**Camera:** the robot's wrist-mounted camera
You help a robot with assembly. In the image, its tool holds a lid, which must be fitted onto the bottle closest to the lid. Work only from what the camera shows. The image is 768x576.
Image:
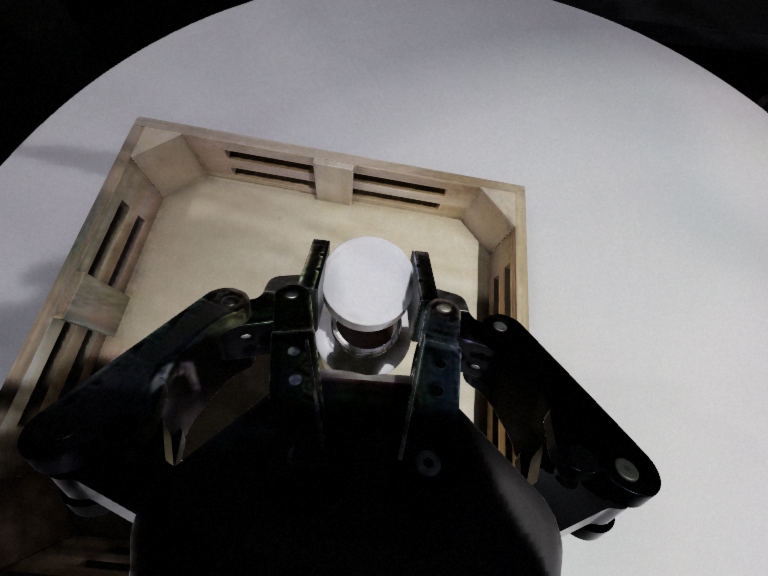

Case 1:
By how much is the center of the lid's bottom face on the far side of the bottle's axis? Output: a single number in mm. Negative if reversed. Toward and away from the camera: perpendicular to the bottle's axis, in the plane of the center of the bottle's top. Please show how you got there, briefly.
Leading end at (367, 287), bottle at (367, 317)
Gap along the axis ≈ 23.1 mm
Pushed straight on, it lands at (364, 302)
Its miss has a component of 13.9 px to the far side
Scale that way ≈ 1.9 px/mm
Offset = 13.9 / 1.9 = 7.3 mm
Final answer: +7.3
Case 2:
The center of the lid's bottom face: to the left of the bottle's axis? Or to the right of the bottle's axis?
left
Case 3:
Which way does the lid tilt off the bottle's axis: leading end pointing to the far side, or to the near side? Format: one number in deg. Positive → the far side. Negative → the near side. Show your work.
If it were straight, the lid would be seen about 20° from end-on
It's seen about 19° from end-on
Its rear end leans 20 - 19 = 1° to the near side, so its leading end points to the far side
Final answer: +1
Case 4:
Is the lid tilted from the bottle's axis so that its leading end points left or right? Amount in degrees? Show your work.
Leading end at (367, 287)
10 mm back along its center line: (368, 279)
If it were straight, that would be at (369, 279)
The difference has a component of 0.0 px left
At about 2.4 px/mm, that's 0.0 / 2.4 = 0.0 mm
Its rear end leans asin(0.0 / 10) = 0° that way
Final answer: 0 degrees
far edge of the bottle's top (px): (374, 285)
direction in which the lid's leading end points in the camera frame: [-0.11, 0.31, 0.94]
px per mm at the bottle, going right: 2.0
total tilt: 2 degrees
